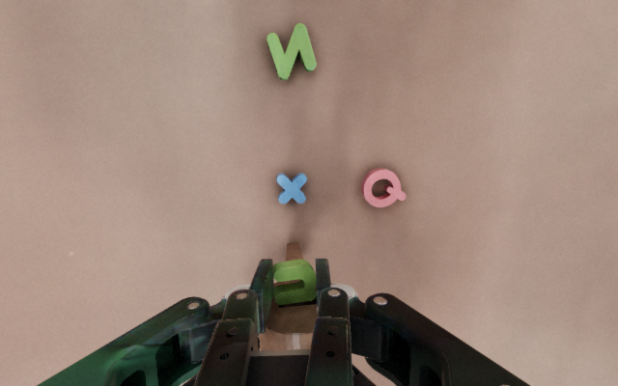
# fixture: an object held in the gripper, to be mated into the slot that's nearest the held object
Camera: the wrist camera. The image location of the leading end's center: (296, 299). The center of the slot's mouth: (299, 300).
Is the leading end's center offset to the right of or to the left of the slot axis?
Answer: Left
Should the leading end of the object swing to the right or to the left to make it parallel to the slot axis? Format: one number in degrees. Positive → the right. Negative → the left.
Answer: -2
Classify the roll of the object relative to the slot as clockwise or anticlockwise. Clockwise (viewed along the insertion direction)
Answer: Anticlockwise
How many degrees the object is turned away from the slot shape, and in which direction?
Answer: 8° counterclockwise
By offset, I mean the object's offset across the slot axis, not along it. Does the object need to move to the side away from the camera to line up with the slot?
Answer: Yes
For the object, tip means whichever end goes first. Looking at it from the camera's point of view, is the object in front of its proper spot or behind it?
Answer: front
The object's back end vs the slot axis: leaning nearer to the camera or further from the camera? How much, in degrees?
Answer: Further, 1°
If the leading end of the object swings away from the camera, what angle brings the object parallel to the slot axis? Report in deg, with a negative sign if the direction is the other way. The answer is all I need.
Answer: 1
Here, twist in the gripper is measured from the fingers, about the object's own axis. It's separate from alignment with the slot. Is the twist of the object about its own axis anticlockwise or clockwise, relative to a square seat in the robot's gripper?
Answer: Anticlockwise
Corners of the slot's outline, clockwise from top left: (277, 298), (319, 294), (321, 303), (277, 307)
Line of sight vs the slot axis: 54°
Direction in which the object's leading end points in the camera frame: [0.07, 0.97, 0.23]
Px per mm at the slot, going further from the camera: 1.1
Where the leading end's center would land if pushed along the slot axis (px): (296, 302)
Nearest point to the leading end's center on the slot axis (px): (298, 297)
